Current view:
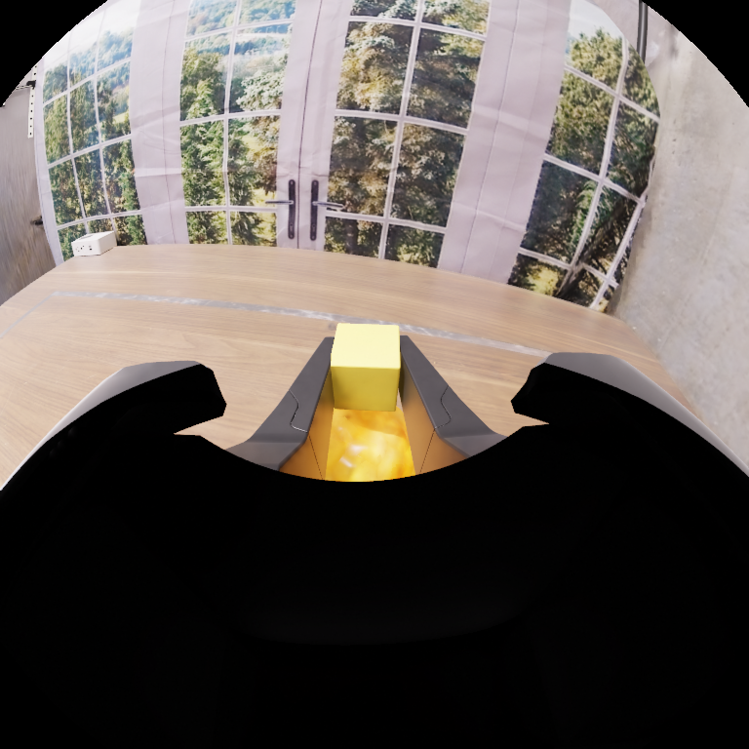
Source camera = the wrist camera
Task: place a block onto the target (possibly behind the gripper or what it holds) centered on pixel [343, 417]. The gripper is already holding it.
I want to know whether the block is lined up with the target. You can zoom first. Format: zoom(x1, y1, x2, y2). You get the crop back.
zoom(260, 310, 420, 470)
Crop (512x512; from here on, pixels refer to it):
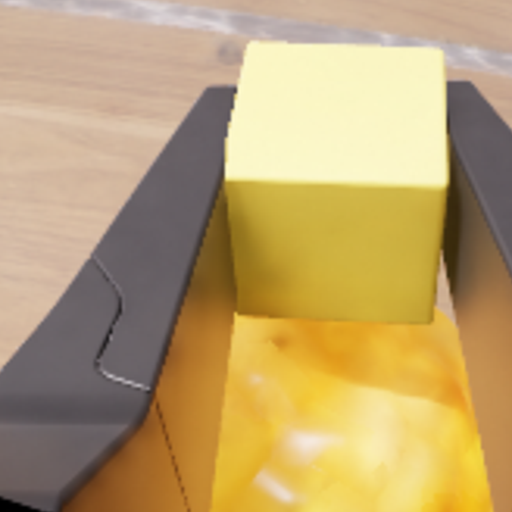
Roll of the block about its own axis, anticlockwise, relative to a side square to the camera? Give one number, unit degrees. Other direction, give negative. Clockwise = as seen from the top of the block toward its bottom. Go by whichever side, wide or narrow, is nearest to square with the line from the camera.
-4
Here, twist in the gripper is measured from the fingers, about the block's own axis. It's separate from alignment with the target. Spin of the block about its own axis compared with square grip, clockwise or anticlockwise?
Clockwise
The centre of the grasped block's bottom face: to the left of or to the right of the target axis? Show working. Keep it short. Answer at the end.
Bottom at (339, 250), target at (267, 344)
Gap along the axis ≈ 10.6 mm
Pushed straight on, it lands at (331, 306)
Its miss has a component of 59.7 px to the right
Scale that way ≈ 7.37 px/mm
Offset = 59.7 / 7.37 = 8.1 mm
So: Right
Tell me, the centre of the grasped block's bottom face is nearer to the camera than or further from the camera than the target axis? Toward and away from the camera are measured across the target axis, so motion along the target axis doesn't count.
Further
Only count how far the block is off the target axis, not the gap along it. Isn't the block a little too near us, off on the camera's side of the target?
No
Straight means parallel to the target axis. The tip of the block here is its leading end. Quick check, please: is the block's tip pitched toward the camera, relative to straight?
No
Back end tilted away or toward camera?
toward
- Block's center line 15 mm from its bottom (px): (339, 166)
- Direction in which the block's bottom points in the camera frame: [-0.02, 0.70, 0.71]
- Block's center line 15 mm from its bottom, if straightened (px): (353, 159)
